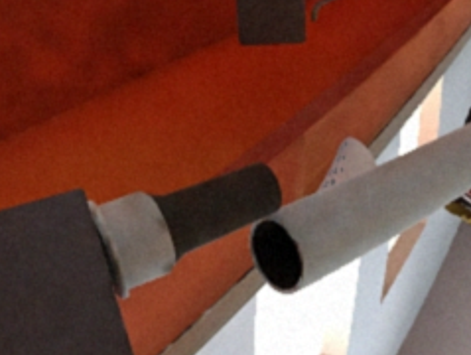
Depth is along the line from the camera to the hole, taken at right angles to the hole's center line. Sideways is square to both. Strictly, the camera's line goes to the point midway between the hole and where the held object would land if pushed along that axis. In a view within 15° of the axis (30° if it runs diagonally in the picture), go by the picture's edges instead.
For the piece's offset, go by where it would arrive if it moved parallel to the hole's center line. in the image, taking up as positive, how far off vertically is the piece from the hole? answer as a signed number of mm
+10.8 mm
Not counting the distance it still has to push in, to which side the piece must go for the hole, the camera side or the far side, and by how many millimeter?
To the far side, 13.0 mm.
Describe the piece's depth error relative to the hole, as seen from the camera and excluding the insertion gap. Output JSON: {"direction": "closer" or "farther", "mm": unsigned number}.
{"direction": "closer", "mm": 13.0}
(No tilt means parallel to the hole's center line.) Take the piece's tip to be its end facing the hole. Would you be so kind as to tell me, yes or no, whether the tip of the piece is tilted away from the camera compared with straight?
No
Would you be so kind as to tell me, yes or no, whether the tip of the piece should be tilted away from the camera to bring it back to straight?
Yes
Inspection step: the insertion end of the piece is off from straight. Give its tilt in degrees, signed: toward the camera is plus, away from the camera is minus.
13°
